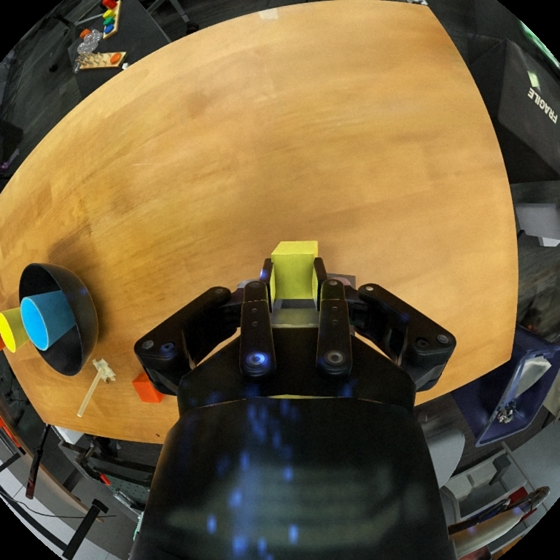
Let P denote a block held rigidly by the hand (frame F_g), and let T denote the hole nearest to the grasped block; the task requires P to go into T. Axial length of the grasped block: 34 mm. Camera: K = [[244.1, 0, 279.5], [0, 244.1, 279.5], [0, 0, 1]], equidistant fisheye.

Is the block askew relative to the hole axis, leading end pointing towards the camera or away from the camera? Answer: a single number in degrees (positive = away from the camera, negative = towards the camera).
-18

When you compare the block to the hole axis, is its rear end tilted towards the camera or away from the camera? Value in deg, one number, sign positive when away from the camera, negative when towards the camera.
18

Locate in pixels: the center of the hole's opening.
[297, 293]

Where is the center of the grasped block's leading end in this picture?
[296, 289]

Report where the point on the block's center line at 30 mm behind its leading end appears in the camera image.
[295, 252]

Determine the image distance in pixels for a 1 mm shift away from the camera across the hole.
1.0

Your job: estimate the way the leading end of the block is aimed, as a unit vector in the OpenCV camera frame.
[0.05, 0.90, 0.44]

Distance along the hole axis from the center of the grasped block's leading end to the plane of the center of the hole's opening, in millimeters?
3.8 mm

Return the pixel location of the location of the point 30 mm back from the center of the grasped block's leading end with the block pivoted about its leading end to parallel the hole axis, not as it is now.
[295, 258]

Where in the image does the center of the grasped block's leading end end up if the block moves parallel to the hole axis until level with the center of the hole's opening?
[296, 293]

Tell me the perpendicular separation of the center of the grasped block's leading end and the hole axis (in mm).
0.3 mm
